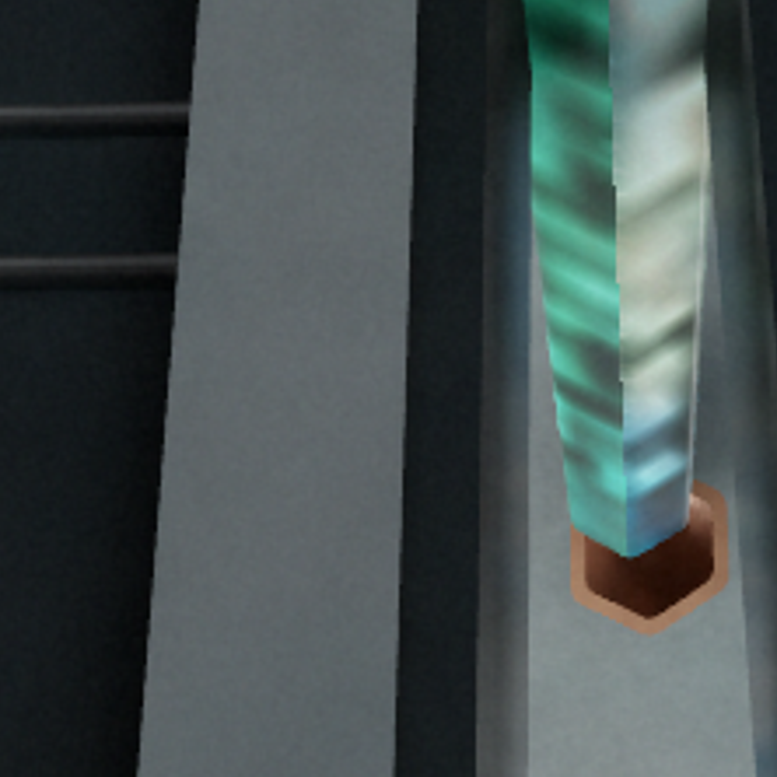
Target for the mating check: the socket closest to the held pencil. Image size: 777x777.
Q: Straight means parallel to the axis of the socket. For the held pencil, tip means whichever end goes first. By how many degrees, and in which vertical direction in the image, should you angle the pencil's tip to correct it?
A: 7.3° down

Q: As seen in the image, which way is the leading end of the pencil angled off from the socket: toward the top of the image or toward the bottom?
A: top

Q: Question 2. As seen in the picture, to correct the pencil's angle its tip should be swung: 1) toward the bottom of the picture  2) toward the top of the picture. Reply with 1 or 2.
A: 1

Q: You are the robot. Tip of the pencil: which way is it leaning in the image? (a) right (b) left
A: b

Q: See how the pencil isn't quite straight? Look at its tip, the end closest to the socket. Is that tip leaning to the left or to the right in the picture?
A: Left

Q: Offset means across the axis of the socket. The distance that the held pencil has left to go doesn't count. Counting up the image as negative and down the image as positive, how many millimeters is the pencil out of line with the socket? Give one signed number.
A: -2.0 mm

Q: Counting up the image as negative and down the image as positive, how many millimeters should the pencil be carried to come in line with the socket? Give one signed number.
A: +2.0 mm
